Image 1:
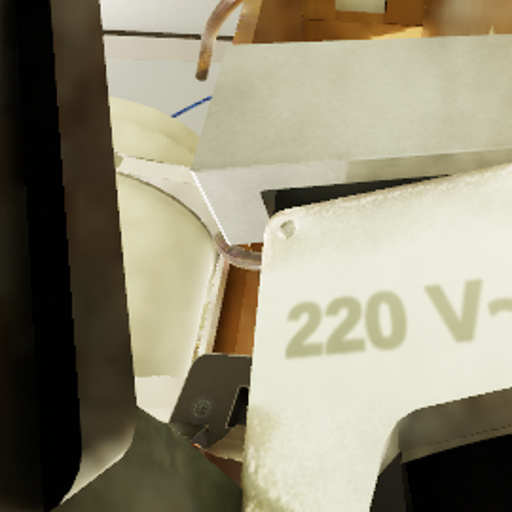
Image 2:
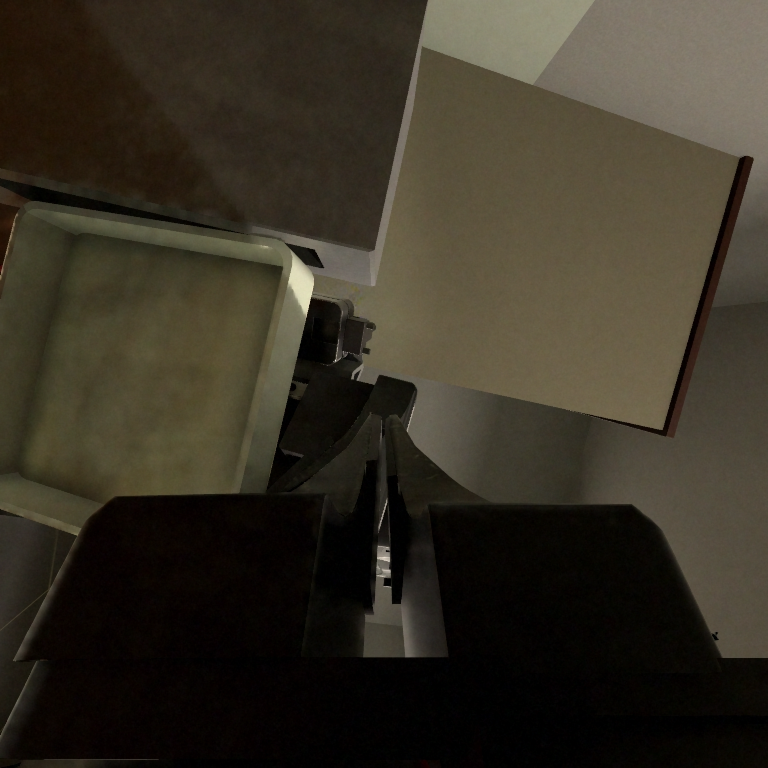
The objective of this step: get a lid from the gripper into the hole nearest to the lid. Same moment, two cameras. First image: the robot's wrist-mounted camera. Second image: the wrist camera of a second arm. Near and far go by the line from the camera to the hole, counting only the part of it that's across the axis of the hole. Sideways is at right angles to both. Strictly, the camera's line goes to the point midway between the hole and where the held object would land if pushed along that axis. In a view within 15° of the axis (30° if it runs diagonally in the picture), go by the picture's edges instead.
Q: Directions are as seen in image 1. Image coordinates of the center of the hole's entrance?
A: (409, 196)
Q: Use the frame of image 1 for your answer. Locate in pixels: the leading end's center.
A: (408, 197)
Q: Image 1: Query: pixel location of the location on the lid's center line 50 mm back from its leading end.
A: (434, 384)
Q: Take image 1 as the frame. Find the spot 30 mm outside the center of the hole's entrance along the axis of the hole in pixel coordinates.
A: (422, 290)
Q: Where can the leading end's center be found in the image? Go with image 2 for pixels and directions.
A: (171, 233)
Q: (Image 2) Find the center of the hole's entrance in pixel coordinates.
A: (166, 225)
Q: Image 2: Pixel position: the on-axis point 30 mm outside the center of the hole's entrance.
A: (145, 336)
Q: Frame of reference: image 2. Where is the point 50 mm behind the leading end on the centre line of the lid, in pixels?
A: (127, 415)
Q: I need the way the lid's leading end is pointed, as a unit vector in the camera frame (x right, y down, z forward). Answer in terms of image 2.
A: [0.22, -0.98, 0.02]
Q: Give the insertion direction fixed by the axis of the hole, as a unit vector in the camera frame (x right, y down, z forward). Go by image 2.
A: [0.21, -0.98, -0.05]
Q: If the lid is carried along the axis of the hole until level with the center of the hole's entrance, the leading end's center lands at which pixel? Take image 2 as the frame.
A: (171, 228)
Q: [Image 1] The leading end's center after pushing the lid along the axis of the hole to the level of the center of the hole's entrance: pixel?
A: (407, 193)
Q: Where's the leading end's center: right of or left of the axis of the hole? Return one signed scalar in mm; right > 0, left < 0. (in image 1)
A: -0.4
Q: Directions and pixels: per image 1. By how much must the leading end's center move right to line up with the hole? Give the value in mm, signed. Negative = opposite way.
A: 0.4
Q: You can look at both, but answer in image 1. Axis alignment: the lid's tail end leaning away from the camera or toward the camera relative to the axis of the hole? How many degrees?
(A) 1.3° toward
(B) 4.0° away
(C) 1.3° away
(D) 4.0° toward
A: B
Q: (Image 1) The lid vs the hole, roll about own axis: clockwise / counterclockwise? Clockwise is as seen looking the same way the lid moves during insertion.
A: counterclockwise
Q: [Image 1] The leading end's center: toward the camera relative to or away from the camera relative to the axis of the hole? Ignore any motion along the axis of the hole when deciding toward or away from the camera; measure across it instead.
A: toward
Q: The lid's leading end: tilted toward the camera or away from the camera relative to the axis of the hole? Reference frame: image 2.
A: away
